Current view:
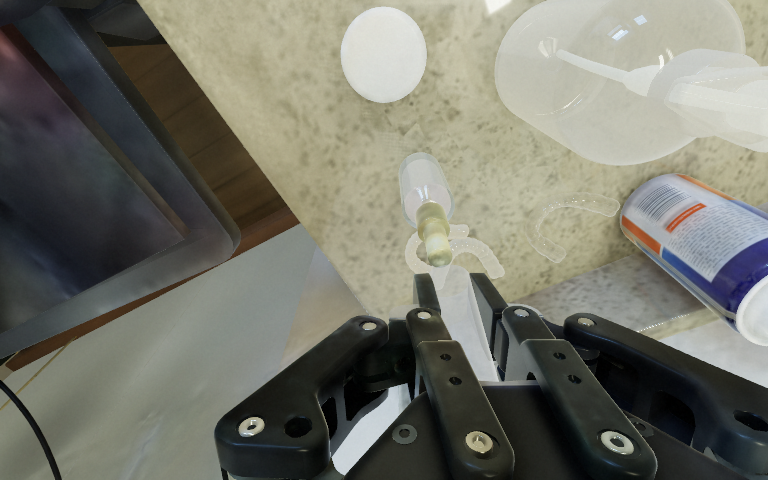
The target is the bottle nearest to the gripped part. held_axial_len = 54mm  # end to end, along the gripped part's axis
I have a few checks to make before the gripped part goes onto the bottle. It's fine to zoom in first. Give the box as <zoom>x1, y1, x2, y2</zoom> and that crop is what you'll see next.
<zoom>370, 210, 510, 350</zoom>
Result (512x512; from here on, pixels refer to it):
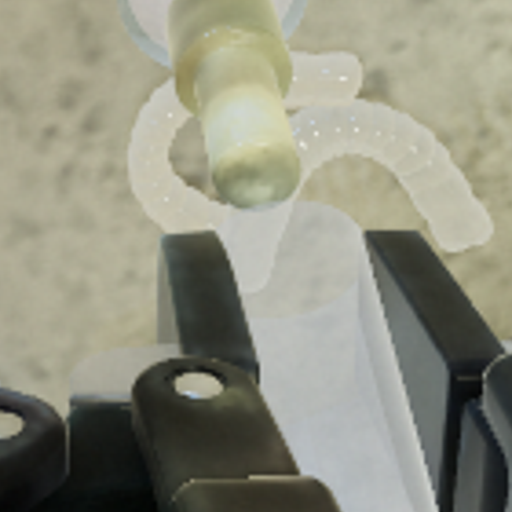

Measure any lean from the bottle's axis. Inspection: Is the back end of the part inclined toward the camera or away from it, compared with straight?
The back end is inclined 10° away from the camera.

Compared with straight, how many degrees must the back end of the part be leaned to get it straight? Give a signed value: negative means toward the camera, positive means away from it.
-10°

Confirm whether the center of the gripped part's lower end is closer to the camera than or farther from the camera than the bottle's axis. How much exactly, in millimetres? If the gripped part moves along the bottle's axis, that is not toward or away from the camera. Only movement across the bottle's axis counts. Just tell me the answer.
2.4 mm farther

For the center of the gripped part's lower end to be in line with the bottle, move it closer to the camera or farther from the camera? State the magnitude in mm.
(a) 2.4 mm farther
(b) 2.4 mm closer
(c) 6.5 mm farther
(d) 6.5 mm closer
b

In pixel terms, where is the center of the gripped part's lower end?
(281, 261)

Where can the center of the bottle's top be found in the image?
(258, 178)

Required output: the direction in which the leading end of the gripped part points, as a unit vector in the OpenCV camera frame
[-0.02, -0.63, 0.78]

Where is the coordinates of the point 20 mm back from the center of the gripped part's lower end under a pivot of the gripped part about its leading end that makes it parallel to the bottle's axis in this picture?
(306, 365)

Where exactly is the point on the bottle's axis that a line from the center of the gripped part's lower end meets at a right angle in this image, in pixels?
(274, 246)

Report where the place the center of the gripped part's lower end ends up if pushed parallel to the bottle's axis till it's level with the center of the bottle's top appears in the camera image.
(265, 192)

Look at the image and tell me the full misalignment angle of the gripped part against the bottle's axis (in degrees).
10

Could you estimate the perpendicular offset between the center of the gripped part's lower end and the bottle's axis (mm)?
2.4
